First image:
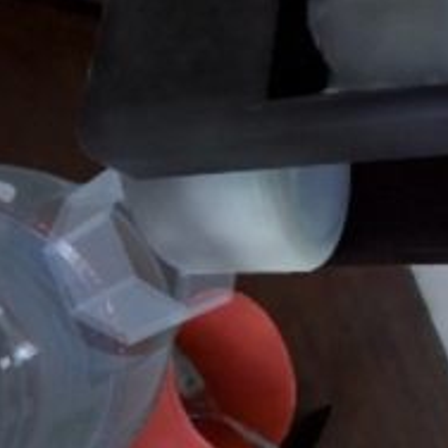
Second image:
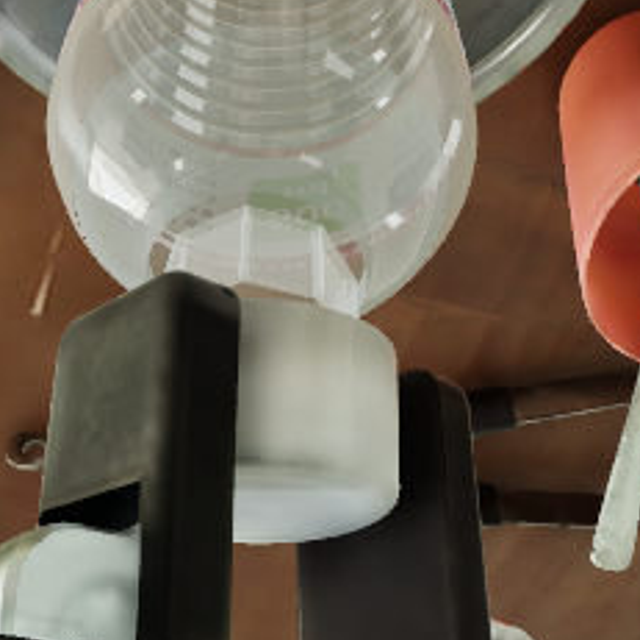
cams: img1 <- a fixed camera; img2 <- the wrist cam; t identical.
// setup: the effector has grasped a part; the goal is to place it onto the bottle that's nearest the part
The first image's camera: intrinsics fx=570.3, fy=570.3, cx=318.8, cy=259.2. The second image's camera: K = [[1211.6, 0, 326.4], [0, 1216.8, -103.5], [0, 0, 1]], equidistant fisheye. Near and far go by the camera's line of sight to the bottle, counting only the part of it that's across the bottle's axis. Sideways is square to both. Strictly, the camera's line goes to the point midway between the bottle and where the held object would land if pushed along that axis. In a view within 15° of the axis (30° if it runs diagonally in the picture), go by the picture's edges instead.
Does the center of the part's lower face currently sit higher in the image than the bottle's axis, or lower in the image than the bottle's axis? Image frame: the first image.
higher
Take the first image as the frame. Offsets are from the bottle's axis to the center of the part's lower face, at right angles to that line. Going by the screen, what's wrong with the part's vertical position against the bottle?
It's high
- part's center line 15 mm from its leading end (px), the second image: (252, 492)
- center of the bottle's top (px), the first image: (178, 234)
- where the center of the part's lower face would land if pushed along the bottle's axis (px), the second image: (256, 304)
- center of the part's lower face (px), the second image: (254, 359)
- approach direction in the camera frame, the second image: [-0.03, -0.35, 0.94]
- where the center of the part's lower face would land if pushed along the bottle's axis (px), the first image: (148, 187)
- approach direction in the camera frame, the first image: [-0.79, 0.35, 0.50]
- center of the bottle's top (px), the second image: (253, 353)
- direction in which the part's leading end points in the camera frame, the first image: [-0.93, 0.00, 0.36]
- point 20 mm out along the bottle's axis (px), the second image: (249, 480)
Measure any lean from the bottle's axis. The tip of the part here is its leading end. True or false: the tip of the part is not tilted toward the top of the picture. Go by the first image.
False
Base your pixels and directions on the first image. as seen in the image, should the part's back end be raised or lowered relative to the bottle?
it should be raised.
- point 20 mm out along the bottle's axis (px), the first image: (287, 172)
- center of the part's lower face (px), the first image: (194, 156)
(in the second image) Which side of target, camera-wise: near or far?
Near.
